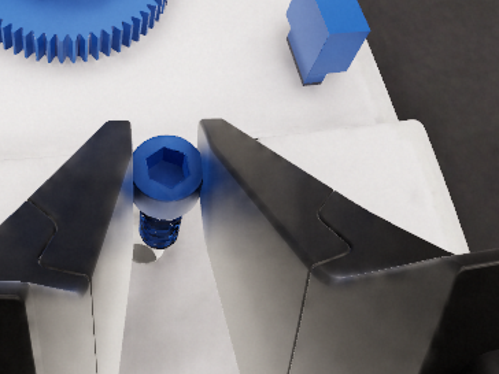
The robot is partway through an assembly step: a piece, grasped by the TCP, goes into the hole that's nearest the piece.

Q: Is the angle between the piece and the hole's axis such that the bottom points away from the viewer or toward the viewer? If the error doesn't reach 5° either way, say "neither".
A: neither

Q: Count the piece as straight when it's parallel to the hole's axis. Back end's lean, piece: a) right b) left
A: b

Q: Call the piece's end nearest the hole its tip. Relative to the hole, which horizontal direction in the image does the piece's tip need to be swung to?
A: Left
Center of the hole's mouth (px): [143, 242]
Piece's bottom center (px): [158, 231]
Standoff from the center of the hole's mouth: 7.3 mm
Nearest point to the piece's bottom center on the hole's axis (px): [146, 230]
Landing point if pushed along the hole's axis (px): [154, 243]
